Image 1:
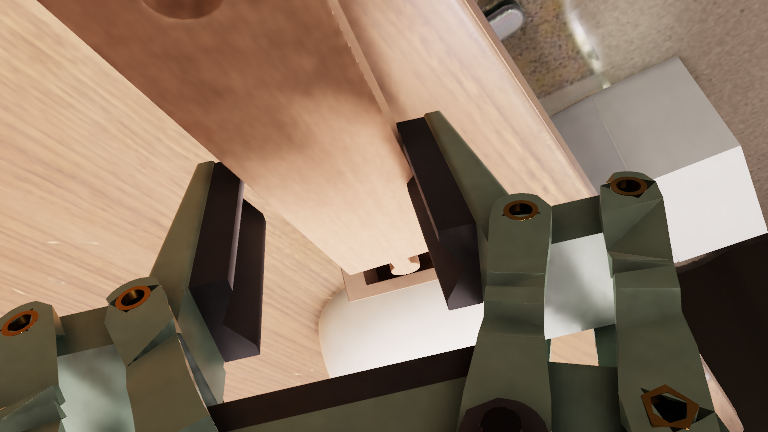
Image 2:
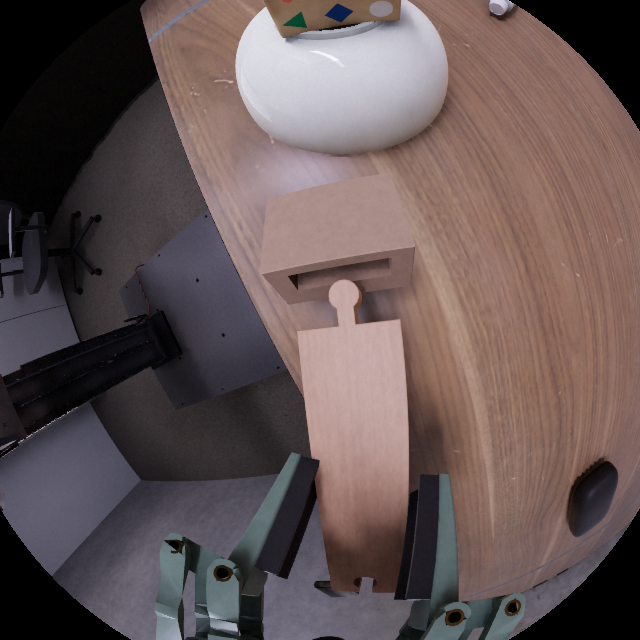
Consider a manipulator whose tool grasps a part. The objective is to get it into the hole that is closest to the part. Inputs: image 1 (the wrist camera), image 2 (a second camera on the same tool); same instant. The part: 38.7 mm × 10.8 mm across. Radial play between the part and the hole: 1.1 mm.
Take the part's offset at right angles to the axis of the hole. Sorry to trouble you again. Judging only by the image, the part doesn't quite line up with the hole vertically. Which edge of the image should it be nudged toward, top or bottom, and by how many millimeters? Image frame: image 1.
Top, 1.5 mm
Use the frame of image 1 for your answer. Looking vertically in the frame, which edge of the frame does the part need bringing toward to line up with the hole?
The top edge
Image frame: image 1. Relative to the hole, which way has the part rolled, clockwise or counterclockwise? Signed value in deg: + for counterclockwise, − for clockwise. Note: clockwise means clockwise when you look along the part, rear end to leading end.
2
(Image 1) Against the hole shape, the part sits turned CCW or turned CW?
CCW
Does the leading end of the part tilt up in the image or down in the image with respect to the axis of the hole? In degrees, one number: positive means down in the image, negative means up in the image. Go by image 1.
18
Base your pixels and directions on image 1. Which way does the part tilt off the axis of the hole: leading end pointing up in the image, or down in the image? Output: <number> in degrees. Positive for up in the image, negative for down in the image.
-18
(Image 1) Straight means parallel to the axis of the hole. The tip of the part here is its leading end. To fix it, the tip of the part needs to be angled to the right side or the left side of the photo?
It needs to be angled to the left side.
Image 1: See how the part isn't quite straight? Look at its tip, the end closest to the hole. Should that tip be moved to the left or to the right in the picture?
Left
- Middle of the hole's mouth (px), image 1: (409, 257)
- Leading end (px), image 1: (406, 261)
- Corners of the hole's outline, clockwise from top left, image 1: (358, 254), (454, 228), (462, 260), (366, 285)
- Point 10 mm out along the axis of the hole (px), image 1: (405, 257)
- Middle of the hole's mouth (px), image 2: (341, 274)
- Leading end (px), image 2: (344, 282)
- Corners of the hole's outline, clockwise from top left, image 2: (287, 275), (391, 257), (391, 275), (297, 290)
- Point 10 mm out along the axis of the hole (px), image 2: (343, 297)
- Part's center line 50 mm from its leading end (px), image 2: (357, 409)
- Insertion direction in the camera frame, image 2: [-0.05, -0.93, 0.38]
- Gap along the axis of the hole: 4.3 mm
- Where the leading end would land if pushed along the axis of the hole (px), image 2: (343, 272)
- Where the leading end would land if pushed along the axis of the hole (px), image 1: (408, 261)
